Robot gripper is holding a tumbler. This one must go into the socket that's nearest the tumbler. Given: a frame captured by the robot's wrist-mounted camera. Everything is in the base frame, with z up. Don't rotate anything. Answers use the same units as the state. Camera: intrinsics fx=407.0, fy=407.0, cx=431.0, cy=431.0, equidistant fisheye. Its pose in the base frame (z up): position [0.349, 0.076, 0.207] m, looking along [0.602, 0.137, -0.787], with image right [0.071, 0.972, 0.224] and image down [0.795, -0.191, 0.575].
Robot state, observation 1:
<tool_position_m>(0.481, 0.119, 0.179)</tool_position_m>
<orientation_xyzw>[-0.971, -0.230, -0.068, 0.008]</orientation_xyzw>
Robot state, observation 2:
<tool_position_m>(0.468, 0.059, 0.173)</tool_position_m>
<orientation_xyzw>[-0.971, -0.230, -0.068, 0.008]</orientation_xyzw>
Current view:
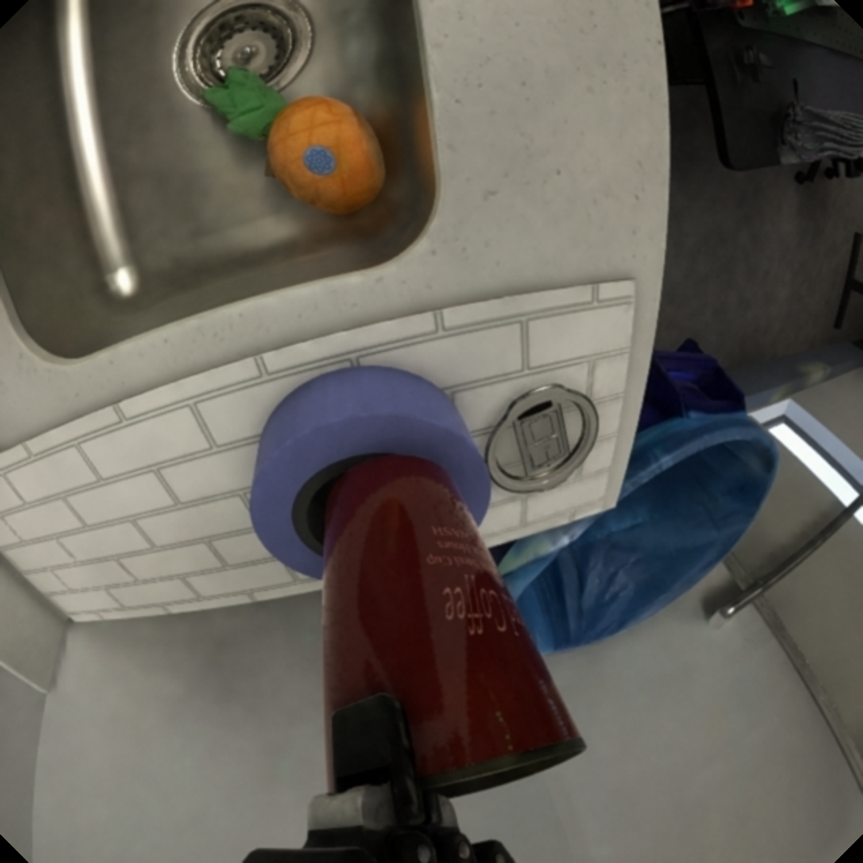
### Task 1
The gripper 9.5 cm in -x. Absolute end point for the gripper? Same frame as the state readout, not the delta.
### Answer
(0.373, 0.059, 0.173)
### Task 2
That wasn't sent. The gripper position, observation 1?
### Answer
(0.481, 0.119, 0.179)
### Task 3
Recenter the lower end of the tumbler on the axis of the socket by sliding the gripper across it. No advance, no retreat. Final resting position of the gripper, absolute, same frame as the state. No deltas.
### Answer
(0.480, 0.047, 0.173)
